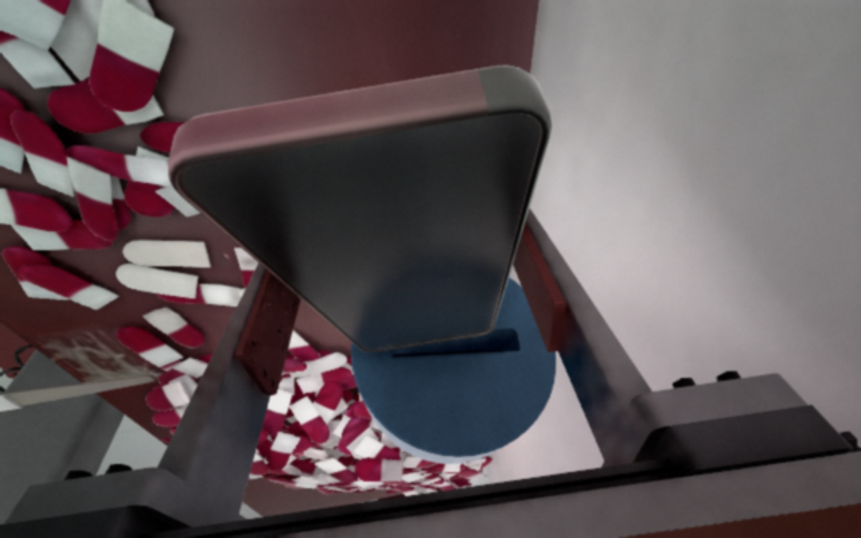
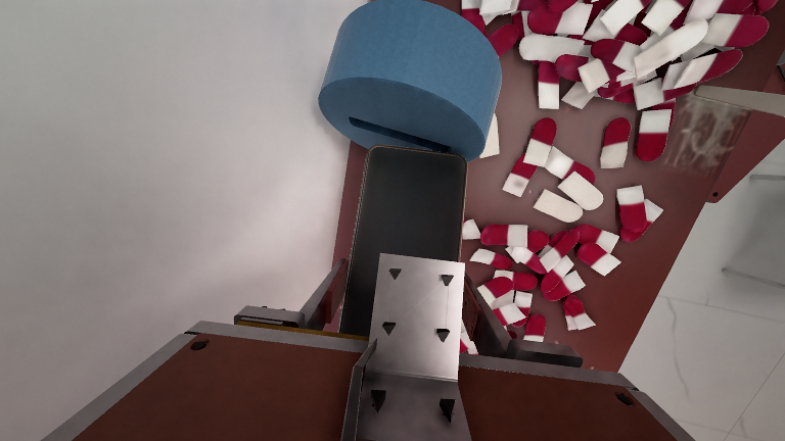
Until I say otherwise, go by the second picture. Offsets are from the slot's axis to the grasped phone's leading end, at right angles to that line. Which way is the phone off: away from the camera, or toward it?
away

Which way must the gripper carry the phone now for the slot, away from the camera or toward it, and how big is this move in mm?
Toward the camera, 3.8 mm.

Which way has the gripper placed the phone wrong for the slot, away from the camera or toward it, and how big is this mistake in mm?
Away from the camera, 3.8 mm.

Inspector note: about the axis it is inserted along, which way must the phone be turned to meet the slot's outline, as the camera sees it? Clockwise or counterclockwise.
clockwise

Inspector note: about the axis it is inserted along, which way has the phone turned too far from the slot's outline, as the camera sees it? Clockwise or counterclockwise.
counterclockwise

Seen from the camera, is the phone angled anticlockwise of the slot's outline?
Yes

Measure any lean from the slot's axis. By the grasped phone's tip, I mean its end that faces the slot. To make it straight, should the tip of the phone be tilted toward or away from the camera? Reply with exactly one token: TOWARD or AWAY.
TOWARD

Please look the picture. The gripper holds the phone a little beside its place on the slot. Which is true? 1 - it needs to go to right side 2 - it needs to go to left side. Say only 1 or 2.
2

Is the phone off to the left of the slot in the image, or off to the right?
It's off to the right.

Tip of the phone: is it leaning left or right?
Left.

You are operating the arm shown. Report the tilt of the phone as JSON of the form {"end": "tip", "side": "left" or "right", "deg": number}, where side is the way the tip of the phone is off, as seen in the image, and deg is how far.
{"end": "tip", "side": "left", "deg": 8}
